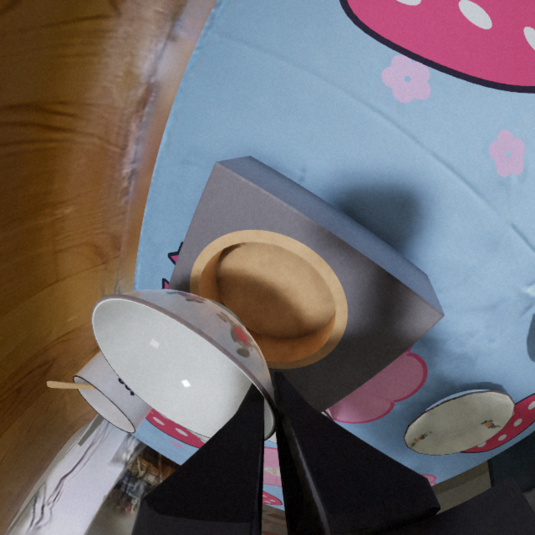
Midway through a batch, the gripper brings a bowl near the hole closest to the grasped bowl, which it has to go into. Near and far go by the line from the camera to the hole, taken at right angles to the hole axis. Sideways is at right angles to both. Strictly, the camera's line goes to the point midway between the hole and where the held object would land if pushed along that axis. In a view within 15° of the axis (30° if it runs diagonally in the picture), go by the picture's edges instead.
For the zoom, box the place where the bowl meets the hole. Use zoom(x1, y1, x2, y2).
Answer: zoom(90, 140, 410, 460)
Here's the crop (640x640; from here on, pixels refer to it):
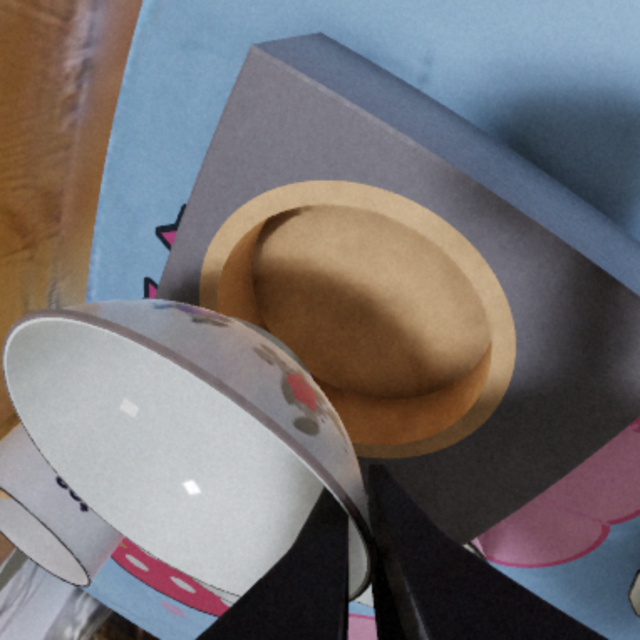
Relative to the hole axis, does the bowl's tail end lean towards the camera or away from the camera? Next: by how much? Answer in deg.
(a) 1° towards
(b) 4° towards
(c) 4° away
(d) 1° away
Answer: c
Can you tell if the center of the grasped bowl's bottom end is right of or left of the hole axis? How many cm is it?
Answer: Left, 1.61 cm
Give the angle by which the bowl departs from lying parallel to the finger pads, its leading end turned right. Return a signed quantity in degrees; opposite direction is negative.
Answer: 21
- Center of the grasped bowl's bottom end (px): [244, 381]
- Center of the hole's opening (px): [345, 341]
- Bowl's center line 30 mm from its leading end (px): [180, 469]
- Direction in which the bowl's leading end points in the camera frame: [0.32, -0.48, 0.81]
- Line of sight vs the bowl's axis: 53°
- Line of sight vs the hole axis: 40°
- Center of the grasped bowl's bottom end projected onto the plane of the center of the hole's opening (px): [283, 328]
